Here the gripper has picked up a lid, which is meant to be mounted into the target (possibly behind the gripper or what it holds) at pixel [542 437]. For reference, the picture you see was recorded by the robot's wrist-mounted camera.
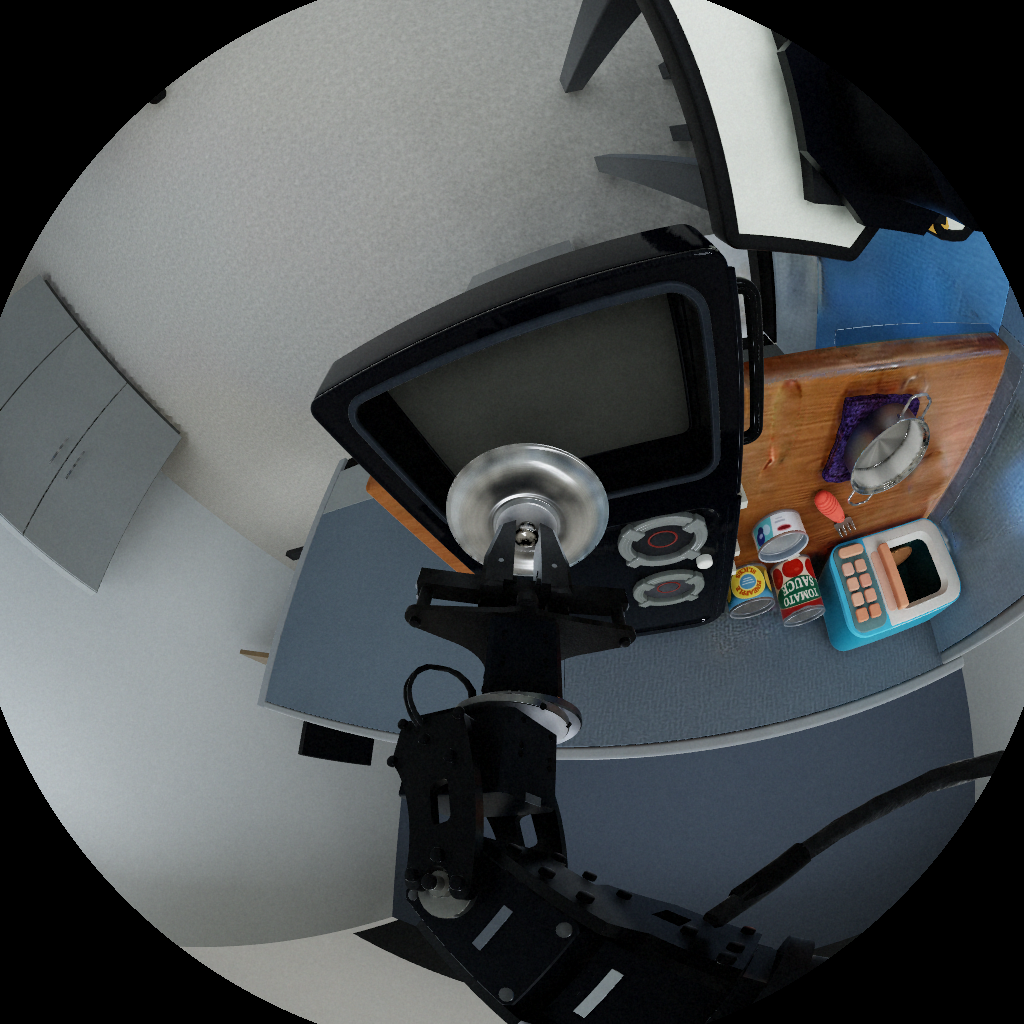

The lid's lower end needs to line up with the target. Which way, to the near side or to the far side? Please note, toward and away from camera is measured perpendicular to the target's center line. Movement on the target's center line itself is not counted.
Near side
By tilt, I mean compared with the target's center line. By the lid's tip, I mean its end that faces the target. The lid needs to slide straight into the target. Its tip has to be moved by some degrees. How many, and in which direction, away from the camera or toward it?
18 degrees, toward the camera.
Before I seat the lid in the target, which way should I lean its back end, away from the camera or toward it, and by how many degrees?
Away from the camera, by 18 degrees.
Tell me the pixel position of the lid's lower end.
(527, 517)
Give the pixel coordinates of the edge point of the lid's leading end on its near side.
(528, 442)
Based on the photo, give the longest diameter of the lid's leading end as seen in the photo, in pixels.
162 px
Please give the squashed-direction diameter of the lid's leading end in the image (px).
132 px
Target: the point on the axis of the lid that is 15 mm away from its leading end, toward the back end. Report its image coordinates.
(526, 533)
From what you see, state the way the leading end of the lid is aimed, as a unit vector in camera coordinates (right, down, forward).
[0.05, -0.58, 0.81]
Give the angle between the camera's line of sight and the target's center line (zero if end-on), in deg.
42°
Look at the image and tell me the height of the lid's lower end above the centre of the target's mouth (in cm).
4.78 cm
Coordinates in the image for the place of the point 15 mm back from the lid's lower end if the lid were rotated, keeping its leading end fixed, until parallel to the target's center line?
(526, 538)
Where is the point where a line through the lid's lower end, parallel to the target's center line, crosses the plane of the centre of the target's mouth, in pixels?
(529, 458)
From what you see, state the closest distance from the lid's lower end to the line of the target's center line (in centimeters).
2.08 cm
